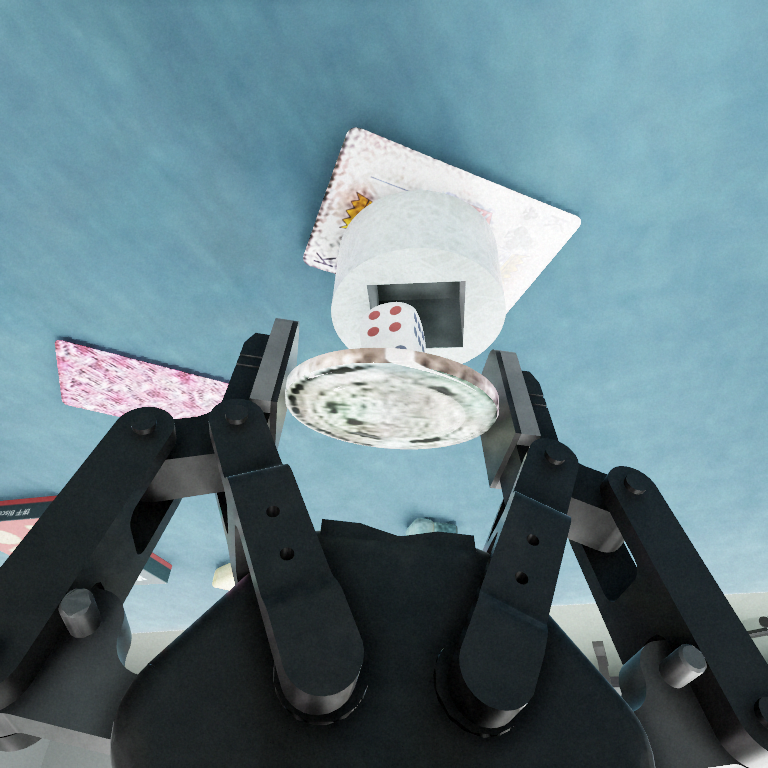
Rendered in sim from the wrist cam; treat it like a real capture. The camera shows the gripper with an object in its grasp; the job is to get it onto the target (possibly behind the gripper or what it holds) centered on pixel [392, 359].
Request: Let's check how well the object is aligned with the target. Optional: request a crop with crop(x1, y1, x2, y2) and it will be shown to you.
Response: crop(210, 230, 530, 550)
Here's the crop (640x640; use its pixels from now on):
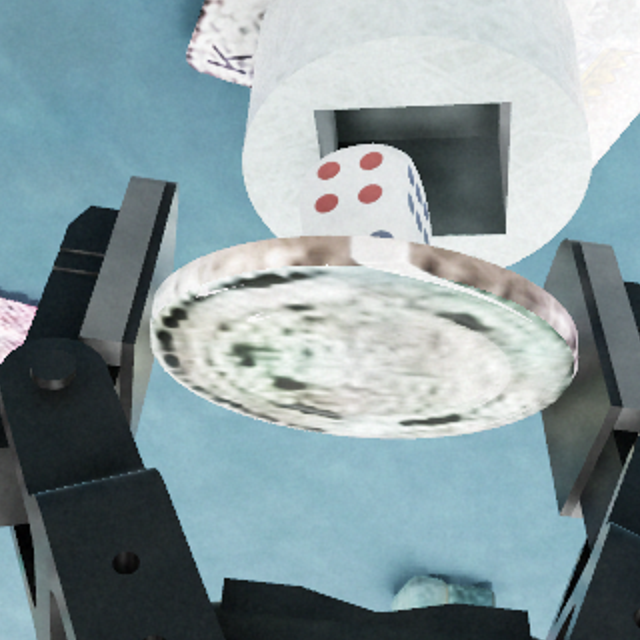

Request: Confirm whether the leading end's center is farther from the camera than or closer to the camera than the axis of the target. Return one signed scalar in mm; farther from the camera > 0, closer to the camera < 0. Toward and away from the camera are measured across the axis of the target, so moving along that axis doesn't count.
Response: -4.8

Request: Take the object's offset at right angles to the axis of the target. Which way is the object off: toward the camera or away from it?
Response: Toward the camera, 4.8 mm.

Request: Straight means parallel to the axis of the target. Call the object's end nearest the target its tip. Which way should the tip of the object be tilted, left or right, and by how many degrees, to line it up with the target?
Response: Left, 2 degrees

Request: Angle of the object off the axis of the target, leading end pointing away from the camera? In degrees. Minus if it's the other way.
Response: -11

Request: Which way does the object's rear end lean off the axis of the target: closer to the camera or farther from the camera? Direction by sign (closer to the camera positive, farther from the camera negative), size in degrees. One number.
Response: -11
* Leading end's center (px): (362, 342)
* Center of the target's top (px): (365, 259)
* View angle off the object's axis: 66°
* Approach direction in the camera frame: [0.04, -0.79, 0.61]
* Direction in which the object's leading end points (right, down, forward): [0.08, -0.89, 0.44]
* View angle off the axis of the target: 50°
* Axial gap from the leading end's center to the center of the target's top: 19.7 mm
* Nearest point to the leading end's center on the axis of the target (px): (361, 362)
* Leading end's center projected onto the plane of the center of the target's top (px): (366, 238)
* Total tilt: 12°
